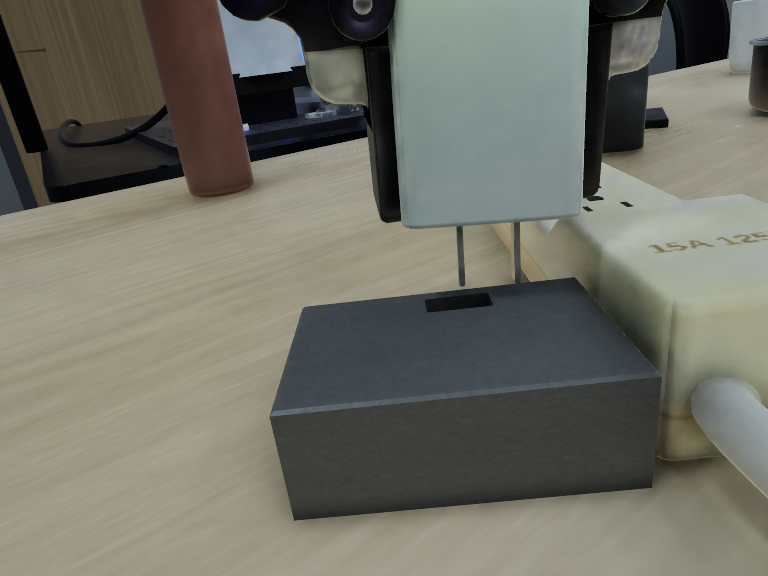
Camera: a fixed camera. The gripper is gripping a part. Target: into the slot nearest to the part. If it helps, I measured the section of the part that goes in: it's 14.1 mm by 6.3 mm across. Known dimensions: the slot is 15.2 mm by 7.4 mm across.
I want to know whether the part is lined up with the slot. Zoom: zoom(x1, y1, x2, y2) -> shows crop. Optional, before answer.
zoom(310, 80, 620, 390)
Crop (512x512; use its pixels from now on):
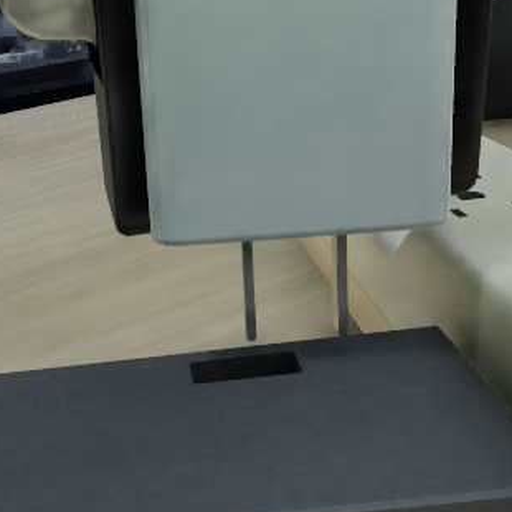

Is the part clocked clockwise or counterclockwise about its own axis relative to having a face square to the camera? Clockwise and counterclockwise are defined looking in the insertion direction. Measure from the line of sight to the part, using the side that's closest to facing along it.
counterclockwise

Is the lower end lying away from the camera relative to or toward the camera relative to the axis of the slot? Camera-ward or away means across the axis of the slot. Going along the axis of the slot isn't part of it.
away

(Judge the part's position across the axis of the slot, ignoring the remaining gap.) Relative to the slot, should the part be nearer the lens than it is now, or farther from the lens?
Nearer

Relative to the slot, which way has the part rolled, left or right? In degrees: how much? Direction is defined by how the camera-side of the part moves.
left, 6 deg

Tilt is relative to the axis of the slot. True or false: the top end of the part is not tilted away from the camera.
False

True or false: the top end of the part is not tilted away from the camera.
False

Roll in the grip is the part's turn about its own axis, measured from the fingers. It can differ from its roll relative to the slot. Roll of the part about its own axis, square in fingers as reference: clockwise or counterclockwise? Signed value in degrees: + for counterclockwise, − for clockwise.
-12

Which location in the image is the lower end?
[295, 332]

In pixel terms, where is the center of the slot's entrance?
[244, 367]

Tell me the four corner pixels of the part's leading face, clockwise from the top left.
[245, 329], [343, 323], [348, 336], [246, 342]

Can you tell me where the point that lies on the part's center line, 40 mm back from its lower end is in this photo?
[283, 38]

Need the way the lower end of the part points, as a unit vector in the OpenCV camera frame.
[0.10, 0.95, 0.30]

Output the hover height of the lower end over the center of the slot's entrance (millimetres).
3 mm

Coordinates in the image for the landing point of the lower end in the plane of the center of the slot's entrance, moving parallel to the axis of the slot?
[296, 352]

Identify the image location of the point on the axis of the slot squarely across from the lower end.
[243, 347]
